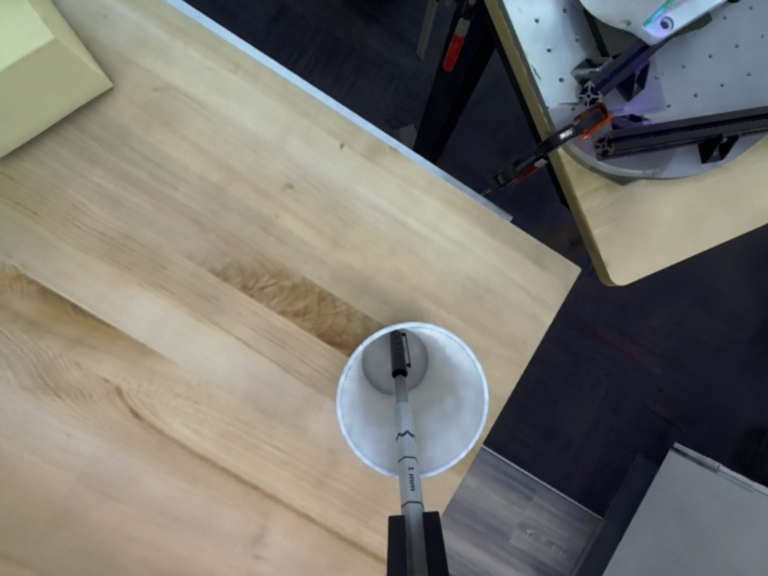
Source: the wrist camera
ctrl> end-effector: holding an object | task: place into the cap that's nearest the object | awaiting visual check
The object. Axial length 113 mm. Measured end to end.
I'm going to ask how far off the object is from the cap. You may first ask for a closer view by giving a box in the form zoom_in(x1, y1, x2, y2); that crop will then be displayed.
zoom_in(340, 340, 440, 440)
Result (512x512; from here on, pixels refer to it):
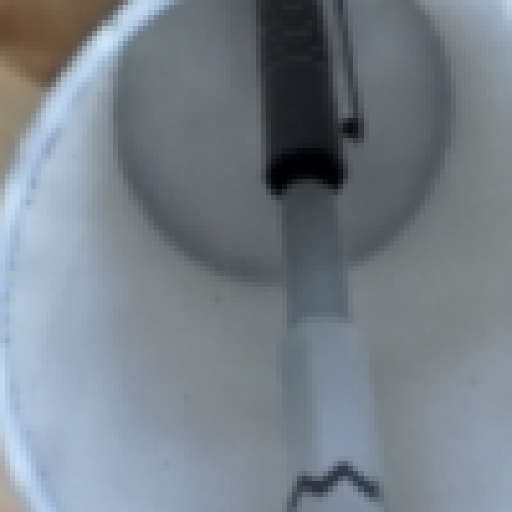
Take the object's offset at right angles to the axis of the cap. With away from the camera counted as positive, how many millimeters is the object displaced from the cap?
2.9 mm
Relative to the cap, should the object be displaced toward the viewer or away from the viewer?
Toward the viewer
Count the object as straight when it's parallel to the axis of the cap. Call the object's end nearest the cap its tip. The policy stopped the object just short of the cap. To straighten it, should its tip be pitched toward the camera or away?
Its tip should be pitched toward the camera.
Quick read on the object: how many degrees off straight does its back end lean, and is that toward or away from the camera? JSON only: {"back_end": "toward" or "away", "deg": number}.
{"back_end": "toward", "deg": 7}
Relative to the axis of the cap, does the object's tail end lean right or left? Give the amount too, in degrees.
0°
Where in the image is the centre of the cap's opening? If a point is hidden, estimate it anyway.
(306, 177)
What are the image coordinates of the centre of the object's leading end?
(307, 204)
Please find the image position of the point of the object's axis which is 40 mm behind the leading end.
(329, 434)
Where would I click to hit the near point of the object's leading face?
(305, 180)
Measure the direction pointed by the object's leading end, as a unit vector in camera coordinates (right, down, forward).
[-0.02, -0.40, 0.91]
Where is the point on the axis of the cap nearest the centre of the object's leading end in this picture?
(307, 190)
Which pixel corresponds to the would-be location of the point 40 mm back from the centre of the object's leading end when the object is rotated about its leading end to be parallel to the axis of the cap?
(333, 459)
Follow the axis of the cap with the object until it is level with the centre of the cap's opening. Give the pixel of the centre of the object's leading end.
(306, 190)
